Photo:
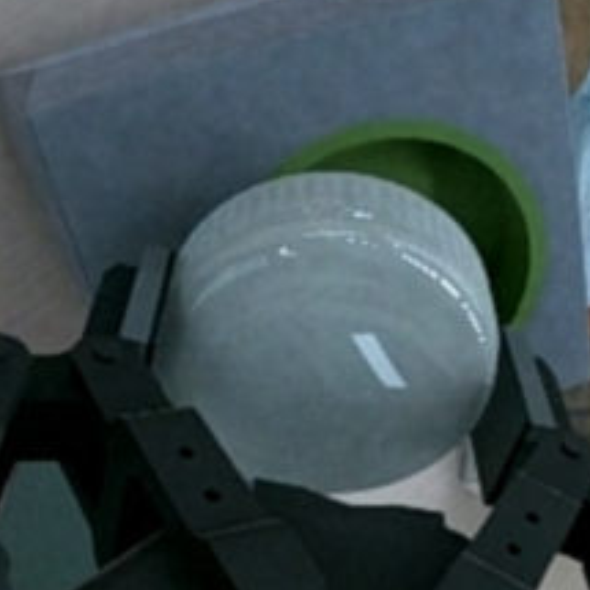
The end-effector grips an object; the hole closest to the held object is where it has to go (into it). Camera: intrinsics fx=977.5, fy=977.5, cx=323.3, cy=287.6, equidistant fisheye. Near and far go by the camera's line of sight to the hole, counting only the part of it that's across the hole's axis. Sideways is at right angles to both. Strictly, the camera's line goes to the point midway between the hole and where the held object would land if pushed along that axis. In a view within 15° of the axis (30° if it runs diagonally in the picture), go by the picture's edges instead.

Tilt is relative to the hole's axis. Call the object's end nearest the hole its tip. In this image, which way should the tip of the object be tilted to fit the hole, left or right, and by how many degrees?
Left, 13 degrees

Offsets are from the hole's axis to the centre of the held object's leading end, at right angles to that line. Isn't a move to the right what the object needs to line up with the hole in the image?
Yes

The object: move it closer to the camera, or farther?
Farther
